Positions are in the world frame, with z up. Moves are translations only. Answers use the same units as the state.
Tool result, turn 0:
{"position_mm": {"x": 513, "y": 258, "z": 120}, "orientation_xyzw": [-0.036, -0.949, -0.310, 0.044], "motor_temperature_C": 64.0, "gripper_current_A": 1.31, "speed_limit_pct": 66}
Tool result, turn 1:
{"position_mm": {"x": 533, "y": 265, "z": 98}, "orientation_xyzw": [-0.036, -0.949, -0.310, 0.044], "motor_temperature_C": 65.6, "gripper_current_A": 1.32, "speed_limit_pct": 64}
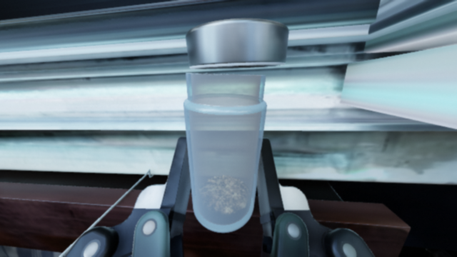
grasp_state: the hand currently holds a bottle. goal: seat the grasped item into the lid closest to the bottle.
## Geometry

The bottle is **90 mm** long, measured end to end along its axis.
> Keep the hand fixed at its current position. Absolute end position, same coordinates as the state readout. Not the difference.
{"x": 533, "y": 265, "z": 98}
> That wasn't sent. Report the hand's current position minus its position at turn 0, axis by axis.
{"x": 20, "y": 7, "z": -22}
